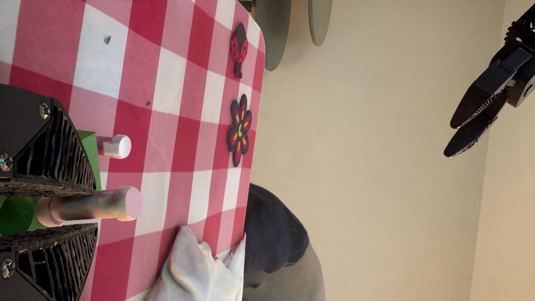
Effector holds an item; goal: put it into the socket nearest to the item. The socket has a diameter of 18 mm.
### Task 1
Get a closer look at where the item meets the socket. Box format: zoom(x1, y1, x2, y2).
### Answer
zoom(0, 101, 200, 301)
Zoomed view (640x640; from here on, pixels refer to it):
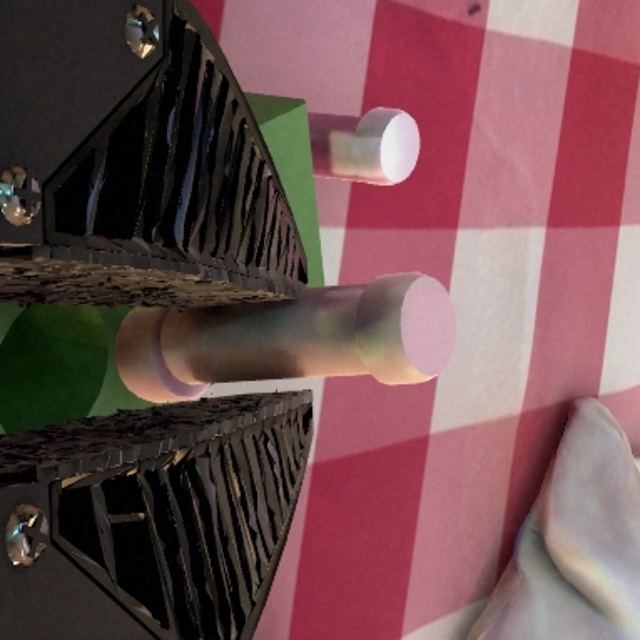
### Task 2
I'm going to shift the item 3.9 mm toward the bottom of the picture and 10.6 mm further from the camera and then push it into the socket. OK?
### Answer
No. That move goes the wrong way. Tilt the item's rear end 11.5° toward the bottom of the picture and 5.7° further from the camera, pivoting on its leading end. Shift the item 3.9 mm toward the bottom of the picture and 10.6 mm nearer to the camera. Then push it straight in.
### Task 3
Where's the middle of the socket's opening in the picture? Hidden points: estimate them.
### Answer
(52,368)
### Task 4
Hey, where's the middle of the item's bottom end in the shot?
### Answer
(148,351)
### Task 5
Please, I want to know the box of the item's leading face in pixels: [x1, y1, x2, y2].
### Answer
[110, 299, 185, 403]
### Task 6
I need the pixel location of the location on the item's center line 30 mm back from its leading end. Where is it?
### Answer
(359,334)
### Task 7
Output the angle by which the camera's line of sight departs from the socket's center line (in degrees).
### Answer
50.0°
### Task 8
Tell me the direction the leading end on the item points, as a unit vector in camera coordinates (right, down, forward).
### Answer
[-0.95, 0.10, 0.31]
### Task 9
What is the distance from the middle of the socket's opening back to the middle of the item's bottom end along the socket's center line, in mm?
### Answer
3.8 mm
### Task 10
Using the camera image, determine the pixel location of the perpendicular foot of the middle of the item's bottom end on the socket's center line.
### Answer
(80,373)
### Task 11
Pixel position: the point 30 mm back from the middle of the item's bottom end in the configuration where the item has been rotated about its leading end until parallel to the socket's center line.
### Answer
(366,389)
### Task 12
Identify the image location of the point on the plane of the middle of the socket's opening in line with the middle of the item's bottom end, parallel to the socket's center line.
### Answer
(122,346)
